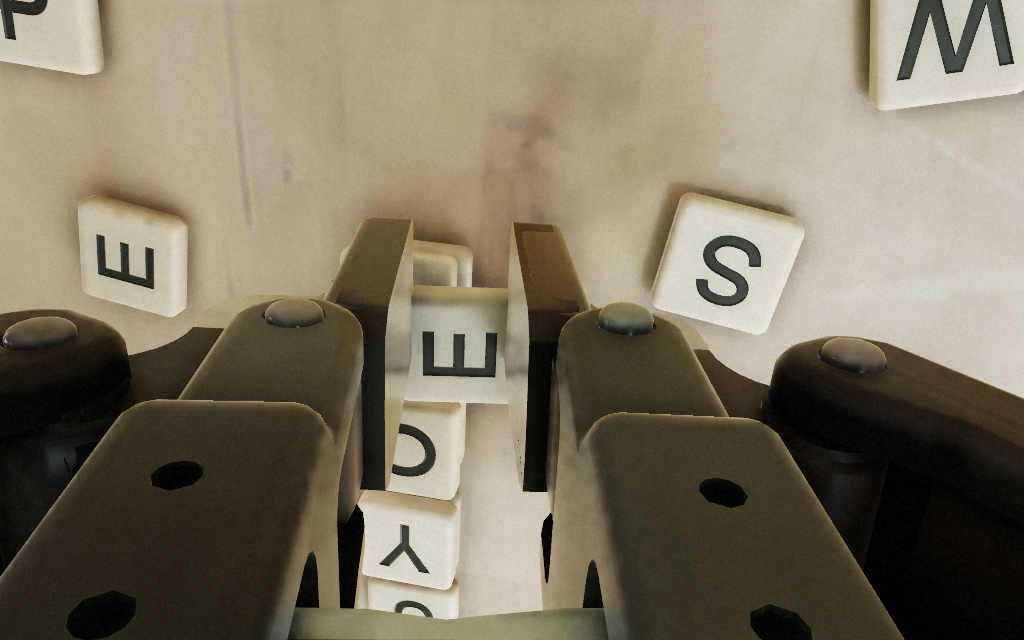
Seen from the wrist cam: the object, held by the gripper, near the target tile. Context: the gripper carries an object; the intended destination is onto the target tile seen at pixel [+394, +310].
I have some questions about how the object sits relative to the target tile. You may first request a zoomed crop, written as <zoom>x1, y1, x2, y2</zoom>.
<zoom>260, 50, 790, 580</zoom>
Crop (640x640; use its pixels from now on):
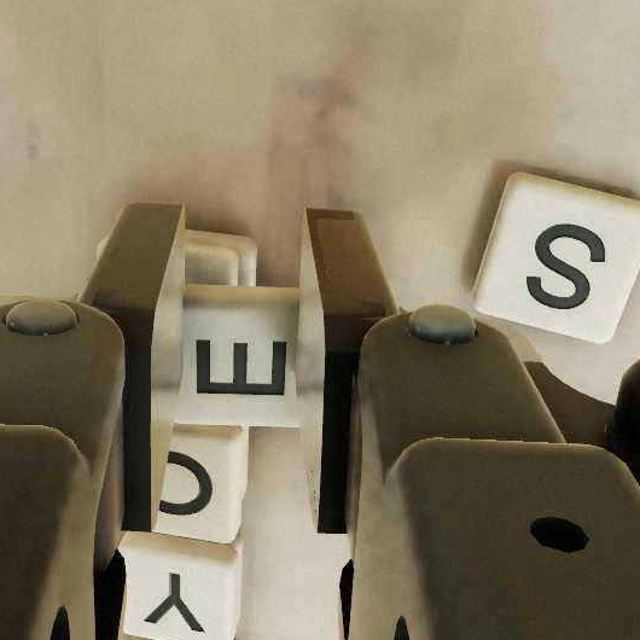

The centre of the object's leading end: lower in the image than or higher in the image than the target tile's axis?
lower

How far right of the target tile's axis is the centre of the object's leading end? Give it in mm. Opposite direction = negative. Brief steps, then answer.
Leading end at [243, 349], target tile at [162, 314]
Gap along the axis ≈ 5.8 mm
Pushed straight on, it lands at [254, 330]
Its miss has a component of 91.7 px right
Scale that way ≈ 7.13 px/mm
Offset = 91.7 / 7.13 = 12.9 mm
=> 12.9

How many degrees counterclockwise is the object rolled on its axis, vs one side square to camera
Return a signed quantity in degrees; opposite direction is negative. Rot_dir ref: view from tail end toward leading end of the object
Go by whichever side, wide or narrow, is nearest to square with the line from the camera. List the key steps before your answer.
Across its leading end, its midline runs from [169, 347] to [316, 352]
Square to the camera, that would run from [169, 345] to [316, 354]
So it's rolled about 2° counterclockwise
=> 2

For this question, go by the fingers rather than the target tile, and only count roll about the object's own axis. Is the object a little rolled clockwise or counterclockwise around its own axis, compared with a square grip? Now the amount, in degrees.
counterclockwise, 1°

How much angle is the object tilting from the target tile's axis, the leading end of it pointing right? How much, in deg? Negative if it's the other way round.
-12

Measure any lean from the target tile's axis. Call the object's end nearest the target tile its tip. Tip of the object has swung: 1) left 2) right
1

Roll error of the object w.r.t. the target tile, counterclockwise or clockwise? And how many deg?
0°

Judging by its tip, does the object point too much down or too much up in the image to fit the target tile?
up

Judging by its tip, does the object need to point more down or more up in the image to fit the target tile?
down
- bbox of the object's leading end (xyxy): [168, 282, 321, 411]
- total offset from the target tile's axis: 12.9 mm
